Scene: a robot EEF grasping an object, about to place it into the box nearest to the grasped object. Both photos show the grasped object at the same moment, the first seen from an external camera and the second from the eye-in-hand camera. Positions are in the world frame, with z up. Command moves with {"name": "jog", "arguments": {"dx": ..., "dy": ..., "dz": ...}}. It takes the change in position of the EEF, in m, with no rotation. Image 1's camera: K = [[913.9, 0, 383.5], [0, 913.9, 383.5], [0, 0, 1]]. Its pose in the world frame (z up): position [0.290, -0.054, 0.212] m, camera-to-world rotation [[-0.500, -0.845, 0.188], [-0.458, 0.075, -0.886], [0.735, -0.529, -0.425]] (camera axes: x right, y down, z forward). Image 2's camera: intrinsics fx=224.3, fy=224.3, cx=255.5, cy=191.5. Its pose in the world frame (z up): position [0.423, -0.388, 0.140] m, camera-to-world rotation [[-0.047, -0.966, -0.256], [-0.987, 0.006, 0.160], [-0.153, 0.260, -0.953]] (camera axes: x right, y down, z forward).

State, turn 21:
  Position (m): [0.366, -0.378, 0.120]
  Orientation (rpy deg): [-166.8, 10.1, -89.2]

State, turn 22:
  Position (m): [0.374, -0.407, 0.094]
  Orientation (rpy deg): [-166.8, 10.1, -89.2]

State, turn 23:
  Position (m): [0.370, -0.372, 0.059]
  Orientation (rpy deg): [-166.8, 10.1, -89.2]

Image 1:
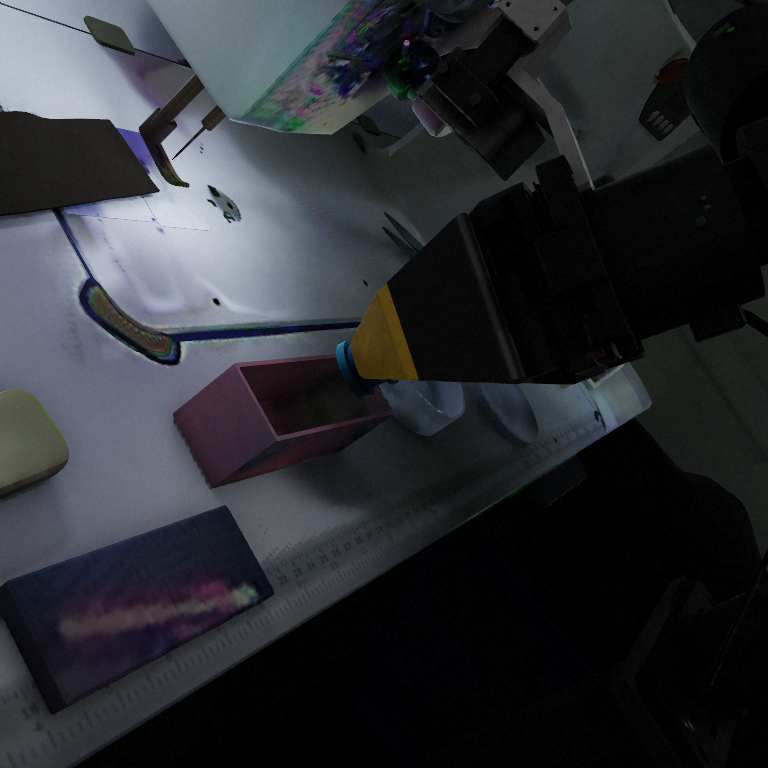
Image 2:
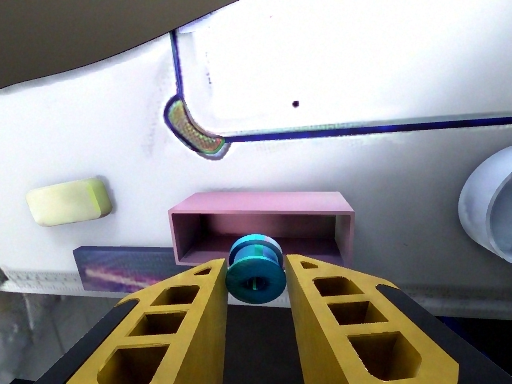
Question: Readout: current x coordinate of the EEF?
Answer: 0.370 m
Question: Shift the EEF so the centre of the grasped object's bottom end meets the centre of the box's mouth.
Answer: {"name": "jog", "arguments": {"dx": 0.000, "dy": 0.002, "dz": -0.015}}
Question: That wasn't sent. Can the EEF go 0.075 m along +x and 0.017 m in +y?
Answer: {"name": "jog", "arguments": {"dx": 0.075, "dy": 0.017, "dz": 0.000}}
